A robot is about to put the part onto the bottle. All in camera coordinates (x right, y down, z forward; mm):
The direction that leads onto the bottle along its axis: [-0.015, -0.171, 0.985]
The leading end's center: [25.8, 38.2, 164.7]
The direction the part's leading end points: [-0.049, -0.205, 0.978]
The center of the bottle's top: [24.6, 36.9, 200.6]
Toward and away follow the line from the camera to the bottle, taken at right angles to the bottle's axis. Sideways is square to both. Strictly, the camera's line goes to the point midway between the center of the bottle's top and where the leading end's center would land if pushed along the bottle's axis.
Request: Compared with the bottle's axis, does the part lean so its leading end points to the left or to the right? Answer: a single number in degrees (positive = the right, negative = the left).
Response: -1
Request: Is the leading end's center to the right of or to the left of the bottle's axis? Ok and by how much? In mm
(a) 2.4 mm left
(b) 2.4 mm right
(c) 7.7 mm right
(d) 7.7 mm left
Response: b
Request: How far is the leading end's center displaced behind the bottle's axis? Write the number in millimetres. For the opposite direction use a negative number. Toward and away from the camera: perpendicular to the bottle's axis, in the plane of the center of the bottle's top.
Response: -4.2
